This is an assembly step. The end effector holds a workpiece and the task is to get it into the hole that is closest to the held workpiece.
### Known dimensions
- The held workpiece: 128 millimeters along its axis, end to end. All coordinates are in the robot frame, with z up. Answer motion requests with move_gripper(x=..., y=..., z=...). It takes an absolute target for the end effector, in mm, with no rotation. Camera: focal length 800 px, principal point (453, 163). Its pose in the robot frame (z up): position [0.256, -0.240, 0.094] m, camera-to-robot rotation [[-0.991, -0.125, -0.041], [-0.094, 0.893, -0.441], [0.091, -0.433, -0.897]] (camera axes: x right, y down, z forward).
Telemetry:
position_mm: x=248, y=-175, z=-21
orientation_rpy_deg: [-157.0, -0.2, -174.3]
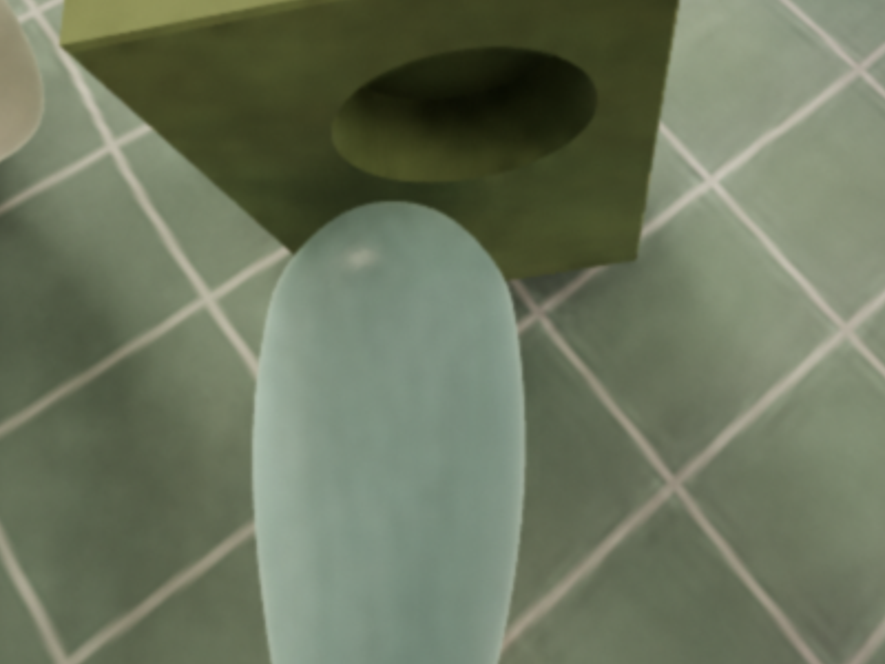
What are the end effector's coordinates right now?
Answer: x=248, y=-175, z=-21

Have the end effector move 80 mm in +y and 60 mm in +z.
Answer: move_gripper(x=248, y=-95, z=39)

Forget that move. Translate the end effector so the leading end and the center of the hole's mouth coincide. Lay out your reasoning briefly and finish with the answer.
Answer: Now at x=248, y=-175, z=-21
Move by x=-7, y=-5, z=15
x: 248 - 7 = 241
y: -175 - 5 = -180
z: -21 + 15 = -6
Final answer: move_gripper(x=241, y=-180, z=-6)

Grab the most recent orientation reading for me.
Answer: [-157.0, -0.2, -174.3]
